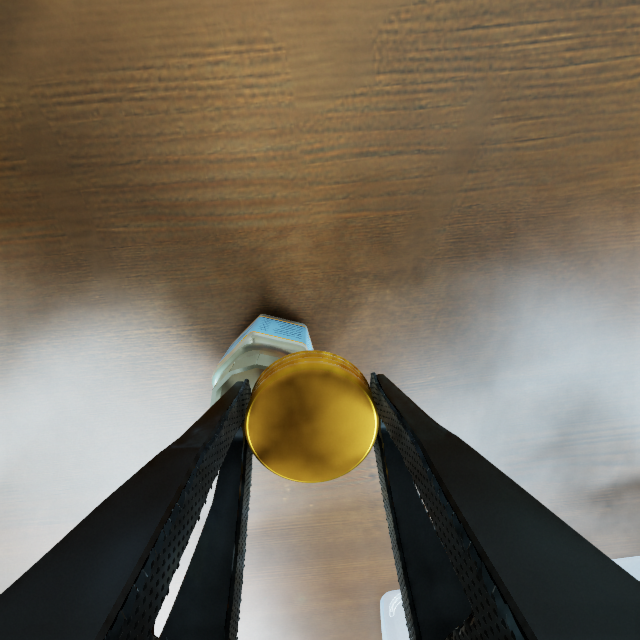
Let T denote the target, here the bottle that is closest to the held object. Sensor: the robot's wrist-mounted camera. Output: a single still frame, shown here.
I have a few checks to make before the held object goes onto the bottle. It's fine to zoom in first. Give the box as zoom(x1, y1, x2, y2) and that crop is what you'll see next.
zoom(140, 200, 480, 540)
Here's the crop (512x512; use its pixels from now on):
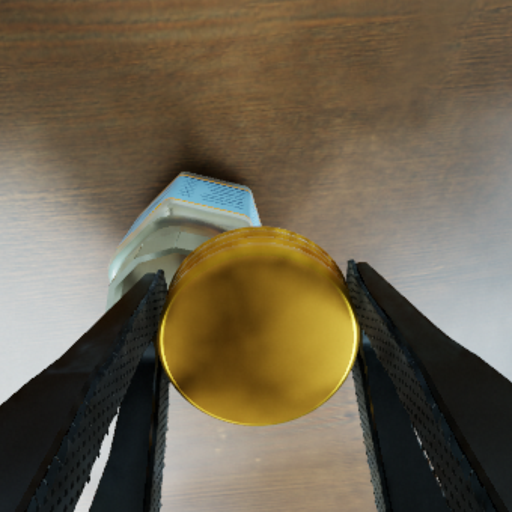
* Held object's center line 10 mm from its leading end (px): (259, 339)
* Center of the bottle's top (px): (181, 315)
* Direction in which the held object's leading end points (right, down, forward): [-0.04, -0.23, 0.97]

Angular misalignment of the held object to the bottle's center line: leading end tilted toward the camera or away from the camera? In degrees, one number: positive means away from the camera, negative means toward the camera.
4.4

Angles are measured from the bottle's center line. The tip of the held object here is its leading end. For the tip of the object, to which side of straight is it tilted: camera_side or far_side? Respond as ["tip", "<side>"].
["tip", "far_side"]
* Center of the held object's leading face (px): (258, 312)
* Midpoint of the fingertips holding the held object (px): (258, 291)

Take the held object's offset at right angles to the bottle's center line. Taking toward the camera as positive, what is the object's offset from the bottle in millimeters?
6 mm
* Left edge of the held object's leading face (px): (165, 302)
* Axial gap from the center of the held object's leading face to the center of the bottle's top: 4 mm
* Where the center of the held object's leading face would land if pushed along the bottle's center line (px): (258, 301)
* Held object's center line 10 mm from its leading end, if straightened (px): (259, 342)
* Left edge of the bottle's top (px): (104, 307)
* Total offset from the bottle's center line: 18 mm
